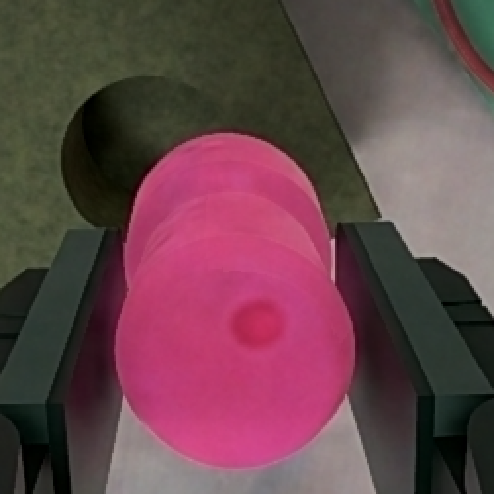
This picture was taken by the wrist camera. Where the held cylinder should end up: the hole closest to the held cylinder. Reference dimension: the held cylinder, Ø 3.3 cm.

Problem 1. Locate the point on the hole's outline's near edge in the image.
(154, 75)
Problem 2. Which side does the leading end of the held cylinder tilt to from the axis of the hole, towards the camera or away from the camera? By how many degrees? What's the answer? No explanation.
Away, 4°
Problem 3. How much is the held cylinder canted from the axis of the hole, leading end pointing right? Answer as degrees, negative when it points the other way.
1
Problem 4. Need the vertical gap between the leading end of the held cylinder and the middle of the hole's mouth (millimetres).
28 mm
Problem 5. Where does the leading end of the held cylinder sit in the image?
(225, 221)
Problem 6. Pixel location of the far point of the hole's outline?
(145, 246)
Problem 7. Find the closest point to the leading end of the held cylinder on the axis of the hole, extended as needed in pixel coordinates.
(138, 216)
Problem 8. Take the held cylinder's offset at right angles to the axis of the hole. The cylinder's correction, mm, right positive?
-16 mm
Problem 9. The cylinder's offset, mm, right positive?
16 mm
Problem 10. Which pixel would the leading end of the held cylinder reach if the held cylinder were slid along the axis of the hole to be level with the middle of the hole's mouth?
(221, 167)
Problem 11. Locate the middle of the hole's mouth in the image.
(149, 163)
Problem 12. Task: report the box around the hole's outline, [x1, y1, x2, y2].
[60, 76, 238, 245]
